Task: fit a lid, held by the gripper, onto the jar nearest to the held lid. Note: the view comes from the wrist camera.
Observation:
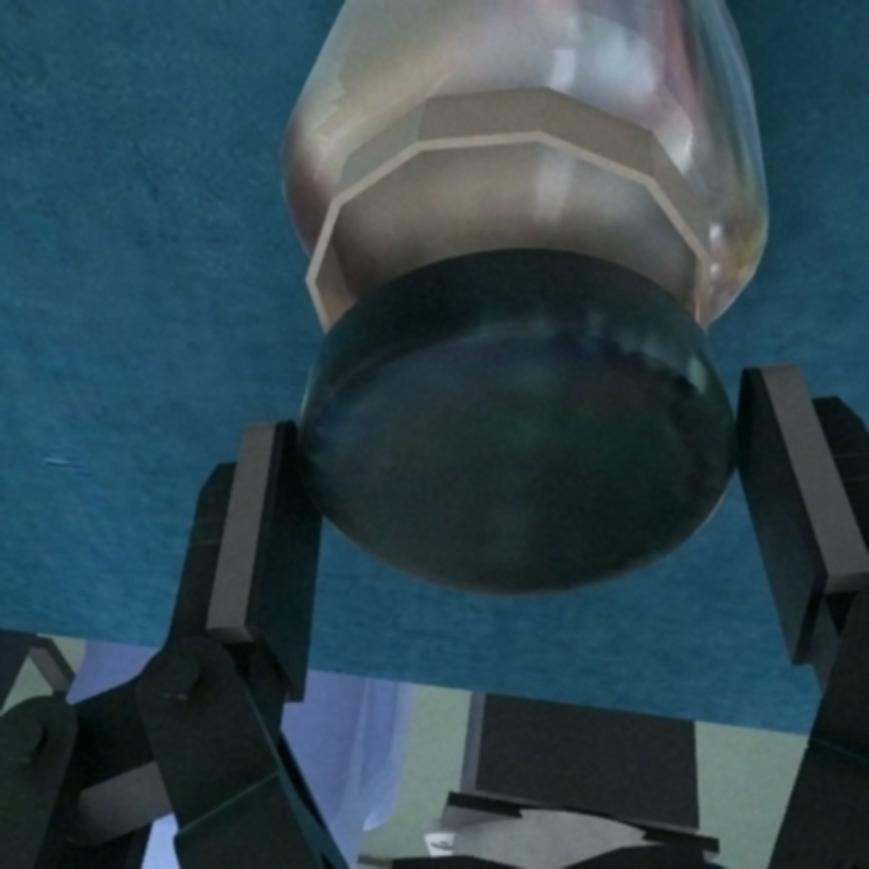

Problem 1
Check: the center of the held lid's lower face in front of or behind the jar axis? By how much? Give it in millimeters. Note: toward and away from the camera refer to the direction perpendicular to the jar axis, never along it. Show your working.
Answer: Leading end at x=512, y=418, jar at x=505, y=311
Gap along the axis ≈ 6.4 mm
Pushed straight on, it lands at x=515, y=390
Its miss has a component of 76.7 px away from the viewer
Scale that way ≈ 4.52 px/mm
Offset = 76.7 / 4.52 = 17.0 mm
=> Behind, 17.0 mm

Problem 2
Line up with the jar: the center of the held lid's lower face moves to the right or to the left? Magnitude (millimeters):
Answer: Left, 3.1 mm

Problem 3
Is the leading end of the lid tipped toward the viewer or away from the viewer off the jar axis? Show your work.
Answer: Leading end at x=512, y=418
10 mm back along its center line: x=515, y=466
If it were straight, that would be at x=507, y=466
The difference has a component of 1.4 px toward the viewer
At about 4.04 px/mm, that's 1.4 / 4.04 = 0.3 mm
Its tail end leans asin(0.3 / 10) = 2° that way, so its leading end points away from the viewer
=> Away

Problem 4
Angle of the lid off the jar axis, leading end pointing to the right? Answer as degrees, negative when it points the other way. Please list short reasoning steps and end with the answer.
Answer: Leading end at x=512, y=418
10 mm back along its center line: x=515, y=466
If it were straight, that would be at x=507, y=466
The difference has a component of 8.4 px to the right
At about 6.5 px/mm, that's 8.4 / 6.5 = 1.3 mm
Its tail end leans asin(1.3 / 10) = 7° that way, so its leading end points to the left
=> -7

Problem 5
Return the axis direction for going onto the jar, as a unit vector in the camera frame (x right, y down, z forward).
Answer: [0.14, -0.75, 0.64]

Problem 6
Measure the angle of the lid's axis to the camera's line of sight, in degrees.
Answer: 47°

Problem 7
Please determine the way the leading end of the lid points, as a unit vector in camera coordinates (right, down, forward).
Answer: [0.01, -0.74, 0.67]
